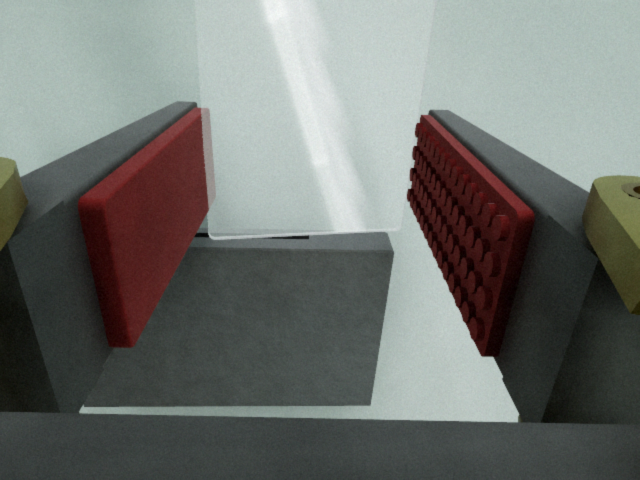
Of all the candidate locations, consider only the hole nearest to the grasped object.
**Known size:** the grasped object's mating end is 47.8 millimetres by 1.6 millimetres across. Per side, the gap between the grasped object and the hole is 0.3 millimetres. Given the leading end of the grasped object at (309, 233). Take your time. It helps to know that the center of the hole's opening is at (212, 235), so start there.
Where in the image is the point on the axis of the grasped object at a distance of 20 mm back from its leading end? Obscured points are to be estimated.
(313, 154)

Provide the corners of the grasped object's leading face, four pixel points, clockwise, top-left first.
(208, 237), (399, 228), (401, 230), (208, 240)

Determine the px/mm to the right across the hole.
4.1

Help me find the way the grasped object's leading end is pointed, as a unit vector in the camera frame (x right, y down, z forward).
[-0.06, 0.89, 0.45]

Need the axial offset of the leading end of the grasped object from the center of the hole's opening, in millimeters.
2.9

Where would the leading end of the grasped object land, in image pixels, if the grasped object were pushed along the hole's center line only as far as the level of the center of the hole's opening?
(308, 243)

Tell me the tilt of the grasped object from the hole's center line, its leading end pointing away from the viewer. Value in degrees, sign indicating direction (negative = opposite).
-3

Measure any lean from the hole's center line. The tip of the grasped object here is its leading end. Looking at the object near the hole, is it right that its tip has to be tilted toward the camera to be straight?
No

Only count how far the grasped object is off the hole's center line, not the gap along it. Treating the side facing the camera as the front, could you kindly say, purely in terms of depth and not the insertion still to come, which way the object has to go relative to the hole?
Toward the back

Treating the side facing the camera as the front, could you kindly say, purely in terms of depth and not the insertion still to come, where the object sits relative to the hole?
In front of it

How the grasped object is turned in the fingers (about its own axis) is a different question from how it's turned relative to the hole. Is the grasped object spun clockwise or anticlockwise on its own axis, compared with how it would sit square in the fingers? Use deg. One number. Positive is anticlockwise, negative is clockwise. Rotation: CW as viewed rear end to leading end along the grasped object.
+13

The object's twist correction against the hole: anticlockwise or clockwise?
The twist correction is clockwise.

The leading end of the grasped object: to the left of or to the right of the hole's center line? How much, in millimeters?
23.8 mm right
